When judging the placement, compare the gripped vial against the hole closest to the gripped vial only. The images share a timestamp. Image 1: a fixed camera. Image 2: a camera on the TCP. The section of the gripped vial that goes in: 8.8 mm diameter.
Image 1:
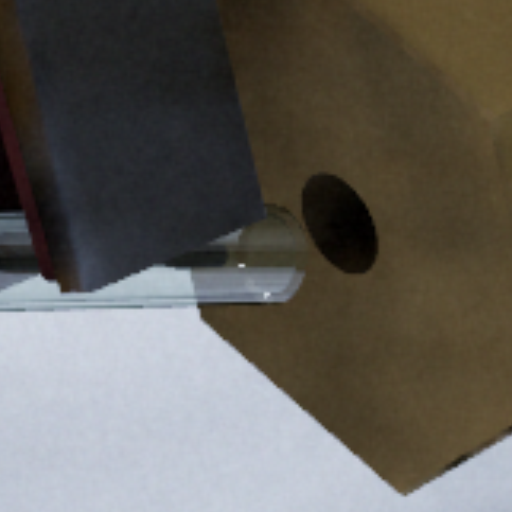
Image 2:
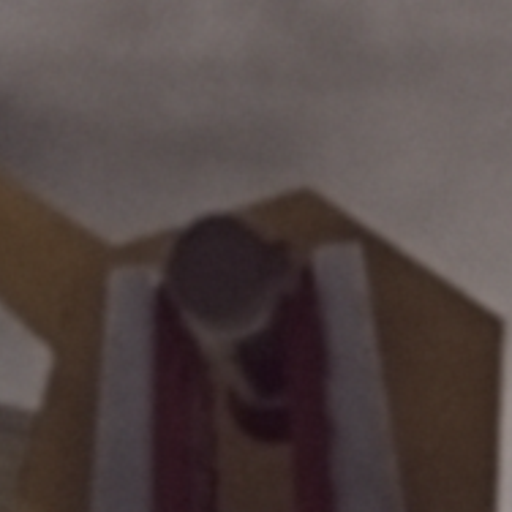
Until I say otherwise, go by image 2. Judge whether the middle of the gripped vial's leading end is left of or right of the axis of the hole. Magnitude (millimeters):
left, 0.6 mm
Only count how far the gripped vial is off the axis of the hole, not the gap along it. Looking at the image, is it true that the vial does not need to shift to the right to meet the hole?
No
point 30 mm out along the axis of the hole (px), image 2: (284, 225)
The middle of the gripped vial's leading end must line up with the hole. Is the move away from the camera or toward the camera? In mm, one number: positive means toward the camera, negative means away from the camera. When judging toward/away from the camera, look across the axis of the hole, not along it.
-0.5
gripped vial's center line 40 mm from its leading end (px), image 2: (227, 283)
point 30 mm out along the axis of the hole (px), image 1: (85, 360)
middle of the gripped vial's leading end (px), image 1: (277, 254)
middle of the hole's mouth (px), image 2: (273, 398)
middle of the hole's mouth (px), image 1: (339, 223)
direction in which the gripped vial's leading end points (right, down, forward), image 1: [0.64, -0.01, 0.77]
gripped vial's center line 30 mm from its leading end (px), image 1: (22, 259)
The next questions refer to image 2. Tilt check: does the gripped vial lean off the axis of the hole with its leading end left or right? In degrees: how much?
right, 5°
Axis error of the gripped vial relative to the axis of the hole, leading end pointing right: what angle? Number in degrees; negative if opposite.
5
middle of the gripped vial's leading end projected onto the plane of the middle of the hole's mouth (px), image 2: (266, 402)
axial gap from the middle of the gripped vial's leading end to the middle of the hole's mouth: 7.9 mm
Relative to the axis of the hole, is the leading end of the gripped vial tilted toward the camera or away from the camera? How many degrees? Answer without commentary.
away, 23°
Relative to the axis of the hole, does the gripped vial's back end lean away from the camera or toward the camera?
toward
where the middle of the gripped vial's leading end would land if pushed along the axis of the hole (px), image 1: (342, 219)
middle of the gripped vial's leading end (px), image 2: (269, 360)
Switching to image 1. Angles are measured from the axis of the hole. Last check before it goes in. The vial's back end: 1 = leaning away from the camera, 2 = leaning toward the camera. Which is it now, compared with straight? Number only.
2
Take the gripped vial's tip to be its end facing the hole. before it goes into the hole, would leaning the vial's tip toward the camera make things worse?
no
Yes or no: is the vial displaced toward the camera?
Yes
